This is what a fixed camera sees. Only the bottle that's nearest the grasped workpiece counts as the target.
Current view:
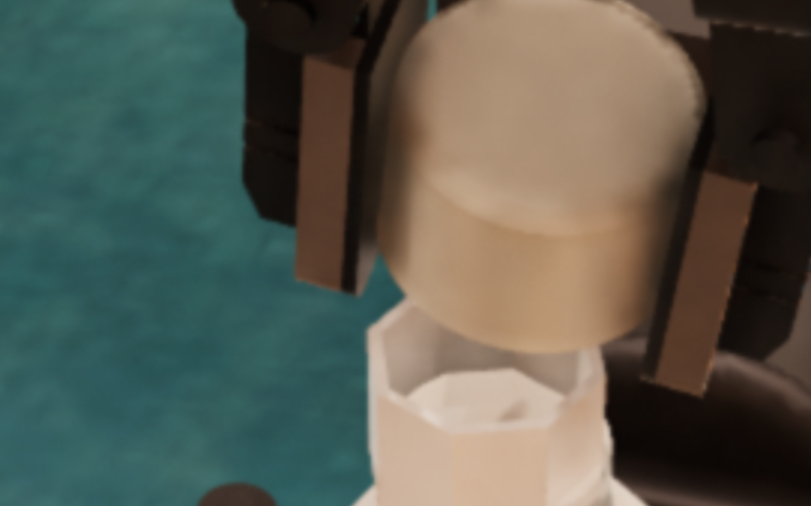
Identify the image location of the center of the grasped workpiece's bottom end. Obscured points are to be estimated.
(531, 228)
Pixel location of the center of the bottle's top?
(486, 352)
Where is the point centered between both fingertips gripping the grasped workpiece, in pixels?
(529, 235)
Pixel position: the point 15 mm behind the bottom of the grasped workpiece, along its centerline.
(546, 135)
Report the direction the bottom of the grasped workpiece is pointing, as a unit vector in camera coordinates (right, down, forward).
[-0.11, 0.53, 0.84]
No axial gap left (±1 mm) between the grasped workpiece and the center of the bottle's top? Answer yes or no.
no
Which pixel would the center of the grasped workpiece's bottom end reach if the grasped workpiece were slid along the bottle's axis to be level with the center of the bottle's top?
(527, 362)
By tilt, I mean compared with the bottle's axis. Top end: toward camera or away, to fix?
away
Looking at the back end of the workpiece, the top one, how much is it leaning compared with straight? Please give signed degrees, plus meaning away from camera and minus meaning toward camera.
-12°
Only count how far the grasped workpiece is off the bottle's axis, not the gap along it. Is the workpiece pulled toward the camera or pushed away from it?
pulled
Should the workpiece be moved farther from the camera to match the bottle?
Yes
